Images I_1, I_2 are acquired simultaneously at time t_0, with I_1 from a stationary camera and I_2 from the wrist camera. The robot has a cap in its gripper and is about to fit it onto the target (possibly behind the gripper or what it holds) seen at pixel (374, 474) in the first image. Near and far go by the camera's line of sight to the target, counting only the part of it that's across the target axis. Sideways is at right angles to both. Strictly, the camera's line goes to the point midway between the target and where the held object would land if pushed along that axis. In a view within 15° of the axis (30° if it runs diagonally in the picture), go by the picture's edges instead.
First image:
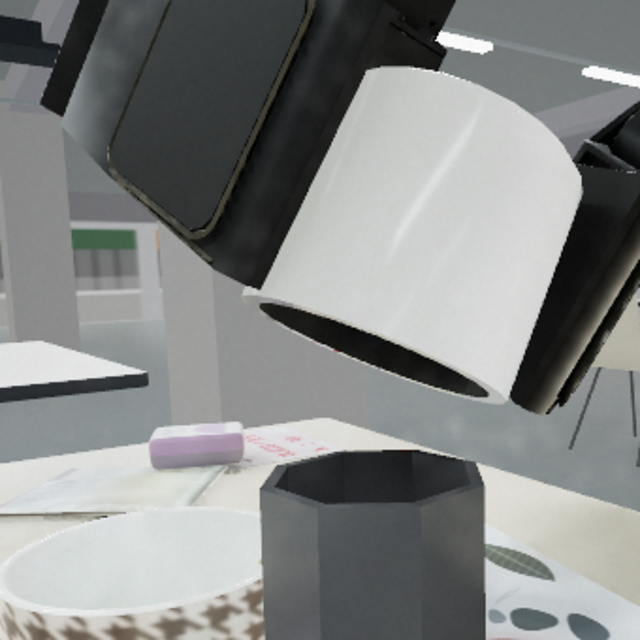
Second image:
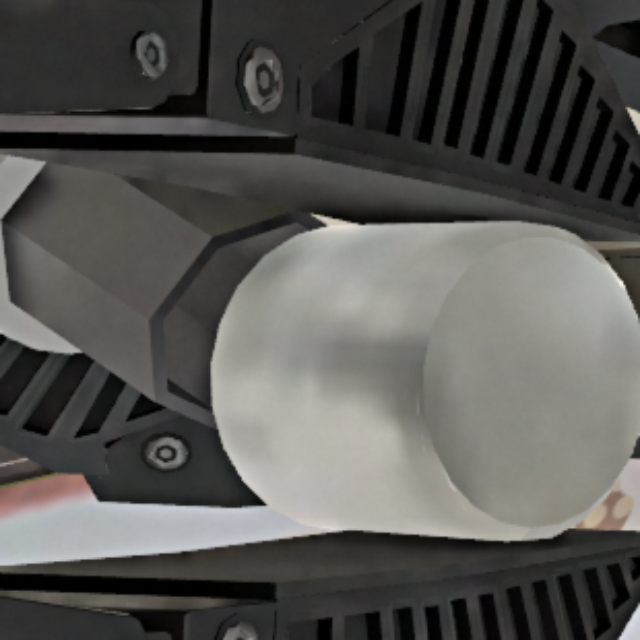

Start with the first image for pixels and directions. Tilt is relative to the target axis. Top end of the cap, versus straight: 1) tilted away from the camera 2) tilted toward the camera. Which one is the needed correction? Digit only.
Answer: 2
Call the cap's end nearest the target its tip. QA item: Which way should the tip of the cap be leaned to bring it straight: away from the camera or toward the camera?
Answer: The tip should be leaned 12° away from the camera.
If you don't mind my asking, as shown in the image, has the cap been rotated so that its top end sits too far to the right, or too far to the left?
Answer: Its top end sits 22° too far to the right.
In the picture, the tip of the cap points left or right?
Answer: left
